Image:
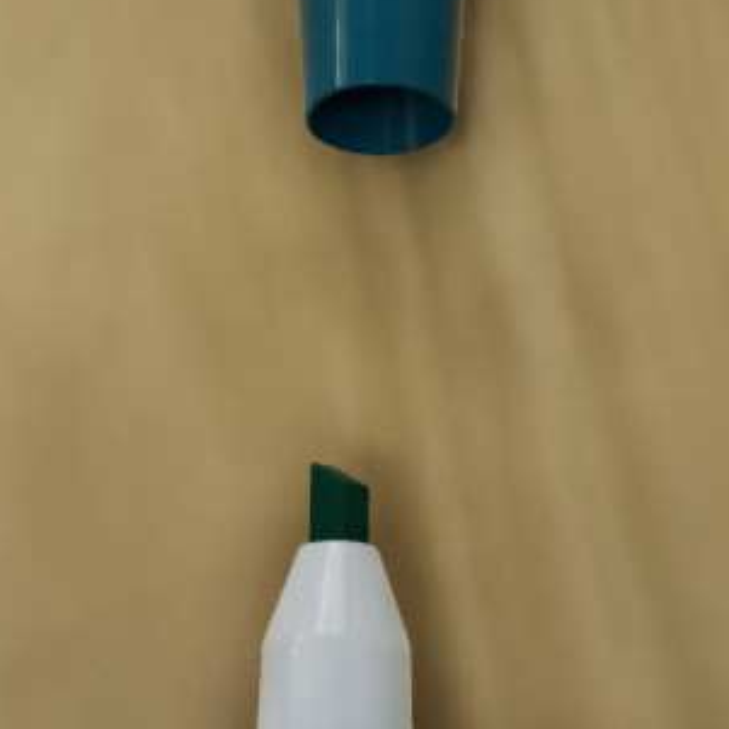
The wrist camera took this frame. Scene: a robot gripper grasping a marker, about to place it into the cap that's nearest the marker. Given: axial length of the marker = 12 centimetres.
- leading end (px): [333, 461]
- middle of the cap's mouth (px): [380, 121]
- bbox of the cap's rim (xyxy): [309, 85, 451, 153]
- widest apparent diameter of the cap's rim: 142 px
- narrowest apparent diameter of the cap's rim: 69 px
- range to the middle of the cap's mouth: 12.6 cm
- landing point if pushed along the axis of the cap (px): [336, 101]
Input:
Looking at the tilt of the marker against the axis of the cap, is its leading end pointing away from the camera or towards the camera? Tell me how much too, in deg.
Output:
away, 1°
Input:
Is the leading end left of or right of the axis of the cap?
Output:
left
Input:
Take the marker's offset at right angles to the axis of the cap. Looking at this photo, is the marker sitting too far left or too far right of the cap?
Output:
It's sitting too far left.
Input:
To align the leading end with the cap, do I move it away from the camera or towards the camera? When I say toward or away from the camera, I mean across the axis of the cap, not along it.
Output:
away
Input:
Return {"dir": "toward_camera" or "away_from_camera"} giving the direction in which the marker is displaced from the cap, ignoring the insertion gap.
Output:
{"dir": "toward_camera"}
